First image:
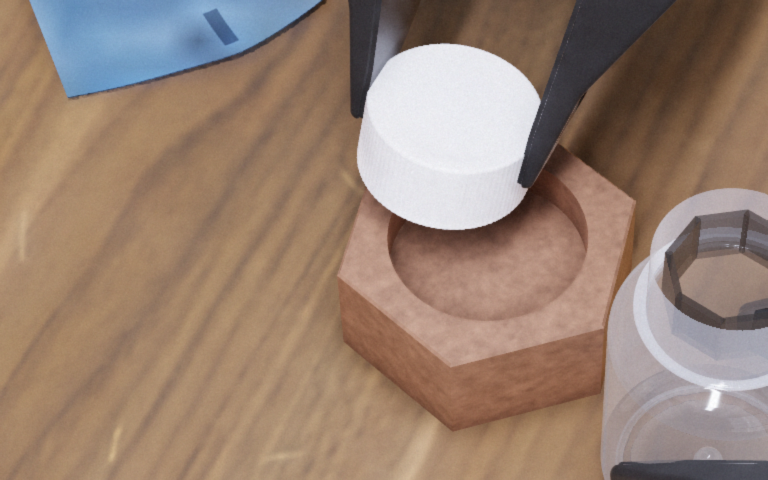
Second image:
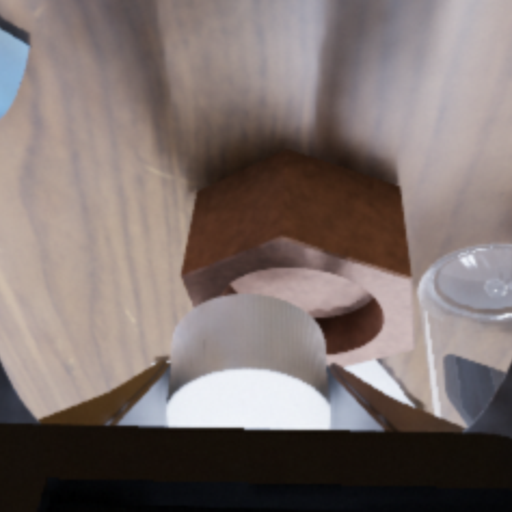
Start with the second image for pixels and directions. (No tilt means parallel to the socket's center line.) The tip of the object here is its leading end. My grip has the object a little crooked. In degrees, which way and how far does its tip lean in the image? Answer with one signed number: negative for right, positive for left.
6°
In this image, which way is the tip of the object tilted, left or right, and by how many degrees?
Left, 6 degrees
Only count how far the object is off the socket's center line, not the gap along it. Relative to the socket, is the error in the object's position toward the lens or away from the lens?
Toward the lens
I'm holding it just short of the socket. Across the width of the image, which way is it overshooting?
To the left.
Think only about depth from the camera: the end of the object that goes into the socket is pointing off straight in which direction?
Away from the camera
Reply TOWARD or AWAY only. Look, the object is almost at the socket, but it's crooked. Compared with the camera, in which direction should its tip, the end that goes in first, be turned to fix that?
TOWARD
